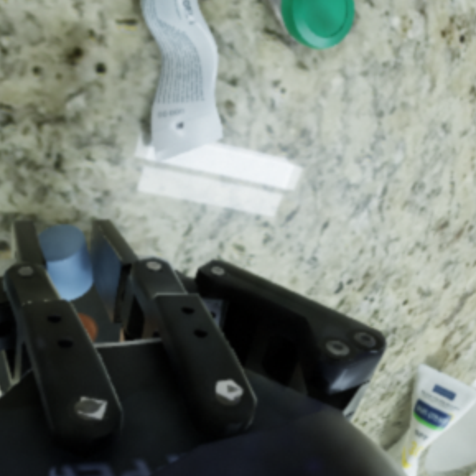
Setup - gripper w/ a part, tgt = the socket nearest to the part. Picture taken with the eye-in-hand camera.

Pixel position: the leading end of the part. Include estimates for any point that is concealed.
[67, 280]
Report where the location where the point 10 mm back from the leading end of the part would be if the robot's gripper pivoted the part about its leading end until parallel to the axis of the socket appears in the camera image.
[62, 259]
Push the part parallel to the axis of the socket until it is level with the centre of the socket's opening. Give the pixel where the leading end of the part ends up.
[74, 314]
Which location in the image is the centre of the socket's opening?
[66, 333]
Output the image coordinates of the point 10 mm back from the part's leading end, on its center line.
[62, 261]
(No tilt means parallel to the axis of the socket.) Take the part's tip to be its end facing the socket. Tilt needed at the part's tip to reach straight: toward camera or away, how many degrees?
Toward, 8.9°
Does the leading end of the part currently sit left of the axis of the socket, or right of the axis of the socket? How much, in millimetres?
4.5 mm right
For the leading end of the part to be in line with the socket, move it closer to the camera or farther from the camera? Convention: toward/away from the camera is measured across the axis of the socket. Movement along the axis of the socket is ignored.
Closer
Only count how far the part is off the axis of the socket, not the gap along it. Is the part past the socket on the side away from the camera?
Yes
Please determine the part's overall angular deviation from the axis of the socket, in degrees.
9.0
